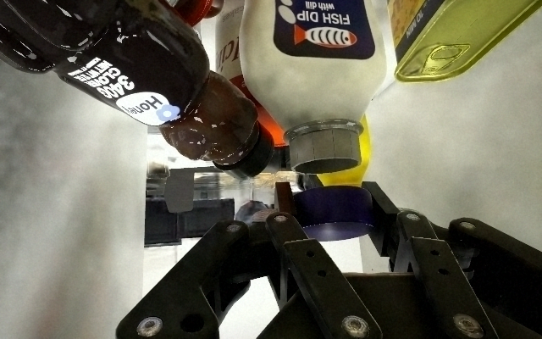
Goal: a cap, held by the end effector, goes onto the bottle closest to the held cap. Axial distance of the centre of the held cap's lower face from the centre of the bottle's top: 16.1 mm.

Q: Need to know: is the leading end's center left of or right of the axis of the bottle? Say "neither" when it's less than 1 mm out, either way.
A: neither
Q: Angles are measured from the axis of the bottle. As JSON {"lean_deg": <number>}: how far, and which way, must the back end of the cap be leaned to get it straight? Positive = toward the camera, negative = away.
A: {"lean_deg": -12}
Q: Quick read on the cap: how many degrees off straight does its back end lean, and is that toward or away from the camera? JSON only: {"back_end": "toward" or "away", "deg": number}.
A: {"back_end": "toward", "deg": 12}
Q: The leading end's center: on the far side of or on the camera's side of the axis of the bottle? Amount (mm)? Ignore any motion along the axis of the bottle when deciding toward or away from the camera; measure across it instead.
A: Unclear from this view: somewhere between 5 mm to the camera's side and 5 mm to the far side. I'd look again from closer, or from another side.
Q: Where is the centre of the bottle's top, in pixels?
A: [325, 166]
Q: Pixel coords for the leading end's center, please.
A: [328, 199]
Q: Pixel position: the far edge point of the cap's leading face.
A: [329, 211]
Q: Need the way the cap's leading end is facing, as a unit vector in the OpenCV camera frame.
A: [-0.02, -0.91, 0.42]
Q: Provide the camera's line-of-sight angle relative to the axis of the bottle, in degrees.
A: 77
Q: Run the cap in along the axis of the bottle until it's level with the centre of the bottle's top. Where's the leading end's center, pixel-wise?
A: [325, 168]
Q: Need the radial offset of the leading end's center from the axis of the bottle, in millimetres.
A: 3
